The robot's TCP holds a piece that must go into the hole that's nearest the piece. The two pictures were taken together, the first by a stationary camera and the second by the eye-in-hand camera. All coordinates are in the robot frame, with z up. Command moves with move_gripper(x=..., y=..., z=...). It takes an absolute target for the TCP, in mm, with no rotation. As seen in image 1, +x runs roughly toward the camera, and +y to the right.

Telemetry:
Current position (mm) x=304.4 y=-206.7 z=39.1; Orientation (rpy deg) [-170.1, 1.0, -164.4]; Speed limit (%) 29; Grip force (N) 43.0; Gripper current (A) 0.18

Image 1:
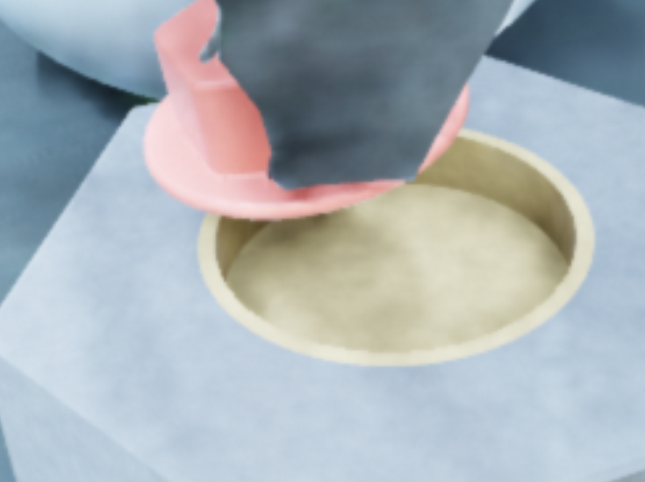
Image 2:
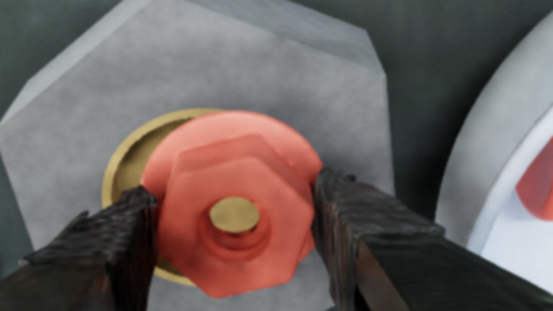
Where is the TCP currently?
x=304.4 y=-206.7 z=39.1
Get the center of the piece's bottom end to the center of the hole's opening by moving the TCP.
move_gripper(x=308.4, y=-197.9, z=28.2)
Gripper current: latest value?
0.18 A
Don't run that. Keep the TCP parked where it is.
move_gripper(x=304.4, y=-206.7, z=39.1)
